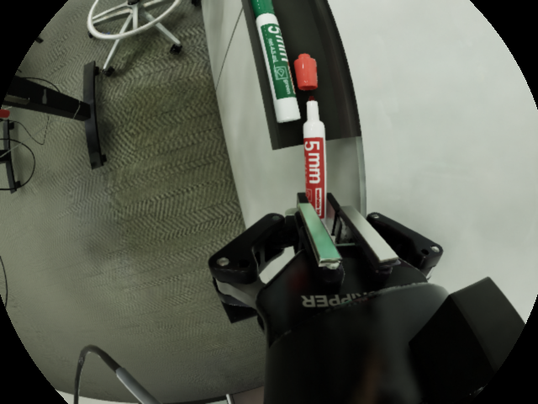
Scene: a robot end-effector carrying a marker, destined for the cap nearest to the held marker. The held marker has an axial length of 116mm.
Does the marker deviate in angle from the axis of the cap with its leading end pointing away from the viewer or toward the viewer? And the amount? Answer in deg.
Away, 2.4°
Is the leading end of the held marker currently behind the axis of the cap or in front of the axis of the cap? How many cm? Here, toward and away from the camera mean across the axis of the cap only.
Hard to tell from this view: somewhere between 0.10 cm in front and 1.30 cm behind. I'd look again from closer, or from another side.
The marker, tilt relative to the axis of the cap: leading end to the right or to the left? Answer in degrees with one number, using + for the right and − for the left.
0.4
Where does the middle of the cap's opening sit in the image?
[307, 87]
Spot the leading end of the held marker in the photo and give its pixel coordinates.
[311, 96]
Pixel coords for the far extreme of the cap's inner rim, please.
[308, 90]
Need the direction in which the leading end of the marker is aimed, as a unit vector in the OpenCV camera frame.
[-0.06, -0.97, -0.25]
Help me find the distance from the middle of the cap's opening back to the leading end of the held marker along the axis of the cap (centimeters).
0.68 cm
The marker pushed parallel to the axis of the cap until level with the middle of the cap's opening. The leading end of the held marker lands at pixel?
[310, 88]
